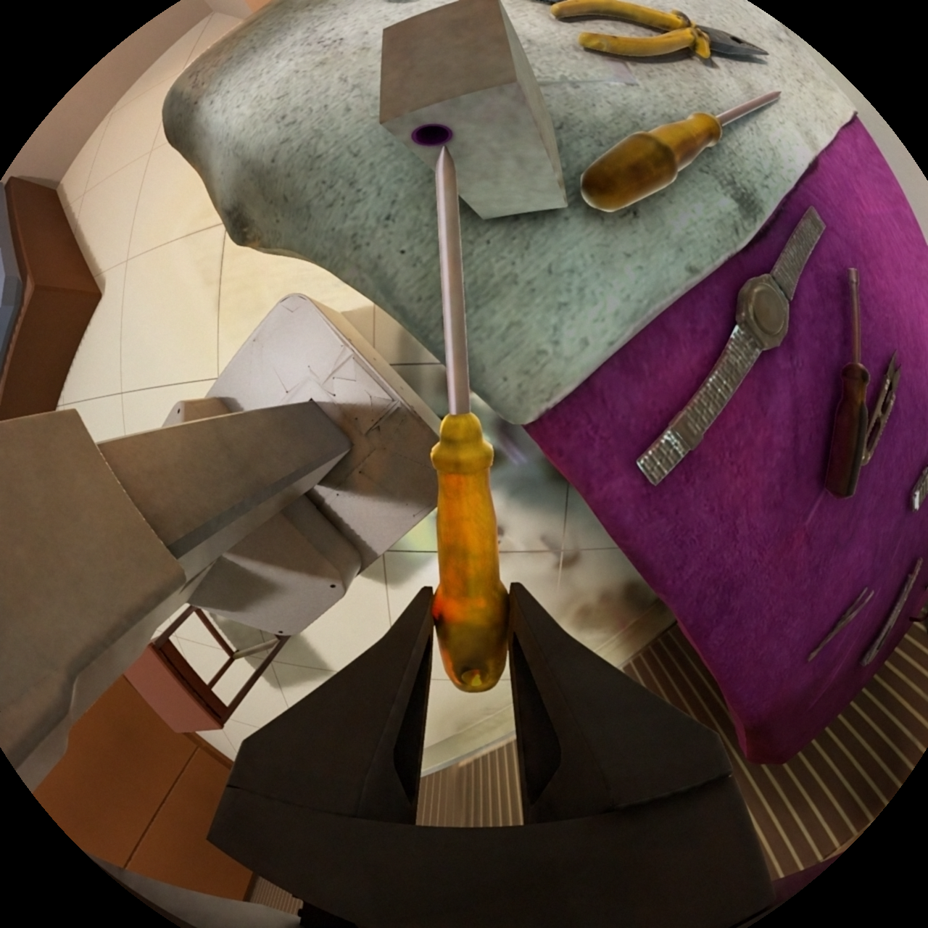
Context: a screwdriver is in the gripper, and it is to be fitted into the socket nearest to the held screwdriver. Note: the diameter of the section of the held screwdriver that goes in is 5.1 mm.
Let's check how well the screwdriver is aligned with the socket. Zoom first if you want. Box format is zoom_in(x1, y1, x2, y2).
zoom_in(360, 100, 520, 260)
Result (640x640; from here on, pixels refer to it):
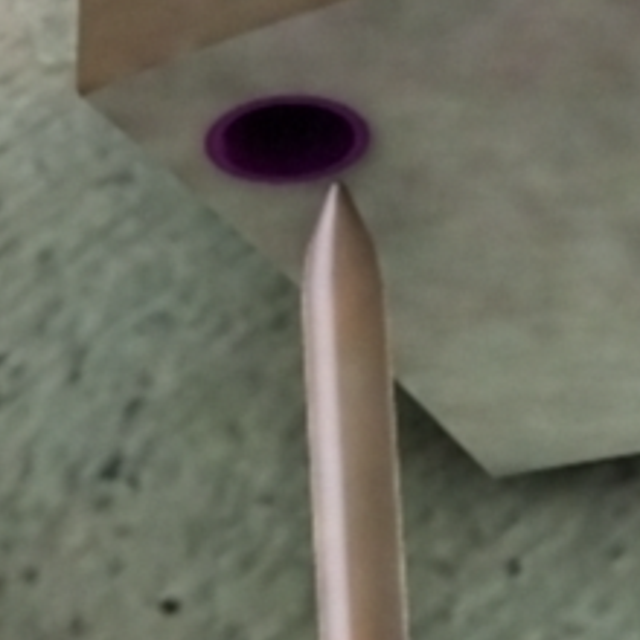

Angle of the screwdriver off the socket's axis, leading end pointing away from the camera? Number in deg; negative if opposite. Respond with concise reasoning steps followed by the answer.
Leading end at (338, 187)
20 mm back along its center line: (352, 450)
If it were straight, that would be at (357, 440)
The difference has a component of 10.4 px further from the camera
At about 6.92 px/mm, that's 10.4 / 6.92 = 1.5 mm
Its back end leans asin(1.5 / 20) = 4° that way, so its leading end points nearer to the camera
=> -4

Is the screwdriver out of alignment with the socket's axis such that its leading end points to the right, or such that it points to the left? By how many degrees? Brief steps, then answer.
Leading end at (338, 187)
20 mm back along its center line: (352, 450)
If it were straight, that would be at (357, 440)
The difference has a component of 4.9 px to the left
At about 16.92 px/mm, that's 4.9 / 16.92 = 0.3 mm
Its back end leans asin(0.3 / 20) = 1° that way, so its leading end points to the right
=> right, 1°

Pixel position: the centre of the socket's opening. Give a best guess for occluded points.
(287, 141)

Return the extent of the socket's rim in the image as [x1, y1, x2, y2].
[219, 103, 356, 176]

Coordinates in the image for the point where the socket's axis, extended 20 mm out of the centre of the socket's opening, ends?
(302, 384)

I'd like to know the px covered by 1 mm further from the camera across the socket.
8.6

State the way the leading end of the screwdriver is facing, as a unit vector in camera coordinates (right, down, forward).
[-0.05, -0.96, -0.29]

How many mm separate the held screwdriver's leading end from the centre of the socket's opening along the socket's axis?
4.1 mm

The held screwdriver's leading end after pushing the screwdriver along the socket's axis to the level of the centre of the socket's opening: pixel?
(334, 140)

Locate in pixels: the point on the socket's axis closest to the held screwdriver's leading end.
(290, 187)
